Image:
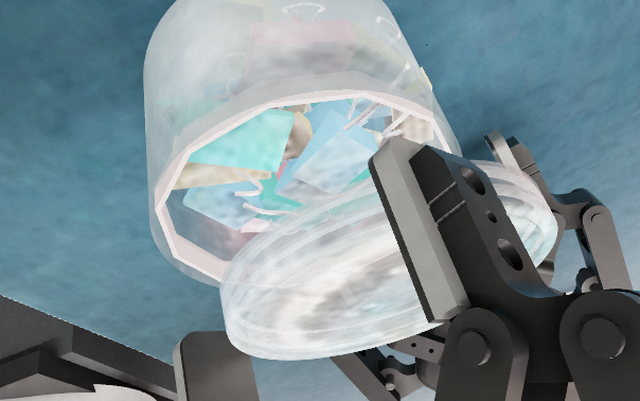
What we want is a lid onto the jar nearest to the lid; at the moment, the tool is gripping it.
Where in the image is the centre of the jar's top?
(315, 210)
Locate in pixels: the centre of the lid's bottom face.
(384, 261)
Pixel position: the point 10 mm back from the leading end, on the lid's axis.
(394, 290)
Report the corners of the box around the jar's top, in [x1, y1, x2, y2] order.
[158, 94, 454, 287]
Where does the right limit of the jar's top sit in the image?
(455, 167)
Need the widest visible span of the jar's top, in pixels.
303 px
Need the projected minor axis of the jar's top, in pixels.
182 px
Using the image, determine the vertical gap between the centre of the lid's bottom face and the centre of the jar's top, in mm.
18.6 mm
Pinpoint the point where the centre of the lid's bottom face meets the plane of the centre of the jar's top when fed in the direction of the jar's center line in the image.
(368, 215)
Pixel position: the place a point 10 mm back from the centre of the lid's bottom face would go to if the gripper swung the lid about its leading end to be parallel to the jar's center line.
(394, 289)
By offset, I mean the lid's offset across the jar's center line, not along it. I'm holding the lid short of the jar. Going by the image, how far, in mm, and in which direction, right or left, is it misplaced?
16.2 mm, right
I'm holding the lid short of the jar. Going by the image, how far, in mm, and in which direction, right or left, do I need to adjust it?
16.2 mm, left
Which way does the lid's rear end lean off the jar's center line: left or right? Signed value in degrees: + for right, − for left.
1
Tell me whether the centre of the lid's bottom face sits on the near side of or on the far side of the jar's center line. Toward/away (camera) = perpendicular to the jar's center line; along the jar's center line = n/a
Far side
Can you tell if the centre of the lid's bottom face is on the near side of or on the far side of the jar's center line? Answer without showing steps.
Far side
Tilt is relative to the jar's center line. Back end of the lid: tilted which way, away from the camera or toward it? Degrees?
Away from the camera, 6°
